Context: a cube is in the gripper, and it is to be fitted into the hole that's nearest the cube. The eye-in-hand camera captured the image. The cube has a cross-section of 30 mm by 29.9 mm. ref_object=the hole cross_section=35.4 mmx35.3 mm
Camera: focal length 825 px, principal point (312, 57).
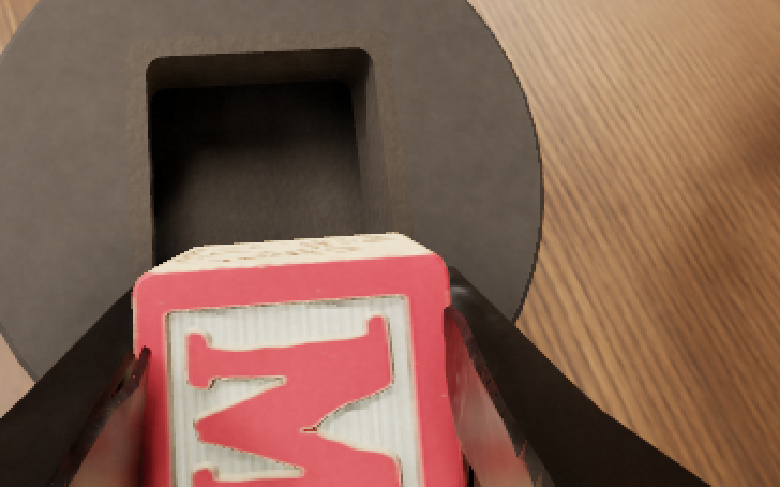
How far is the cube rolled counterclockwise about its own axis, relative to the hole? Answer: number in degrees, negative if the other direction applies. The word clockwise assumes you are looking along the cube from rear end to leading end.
-1
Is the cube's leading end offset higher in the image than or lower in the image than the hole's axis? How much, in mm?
Lower, 27 mm
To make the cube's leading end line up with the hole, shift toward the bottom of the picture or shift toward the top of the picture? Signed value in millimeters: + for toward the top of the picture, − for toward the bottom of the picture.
27
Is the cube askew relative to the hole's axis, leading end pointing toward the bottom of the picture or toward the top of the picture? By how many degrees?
Up, 9°
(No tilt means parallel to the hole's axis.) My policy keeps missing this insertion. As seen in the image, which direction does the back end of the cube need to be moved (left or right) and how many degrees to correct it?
Right, 9 degrees
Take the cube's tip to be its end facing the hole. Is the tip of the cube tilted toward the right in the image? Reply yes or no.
yes
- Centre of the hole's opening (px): (269, 164)
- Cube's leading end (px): (304, 359)
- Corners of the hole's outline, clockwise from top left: (145, 57), (371, 46), (399, 275), (154, 298)
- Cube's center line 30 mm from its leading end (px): (299, 427)
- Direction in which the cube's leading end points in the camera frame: [0.00, 0.15, 0.99]
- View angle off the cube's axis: 11°
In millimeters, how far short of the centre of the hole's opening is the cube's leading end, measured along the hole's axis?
Hard to tell when looking along the axis: about 8 to 22 mm. A look from the side would settle it.
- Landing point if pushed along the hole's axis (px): (293, 356)
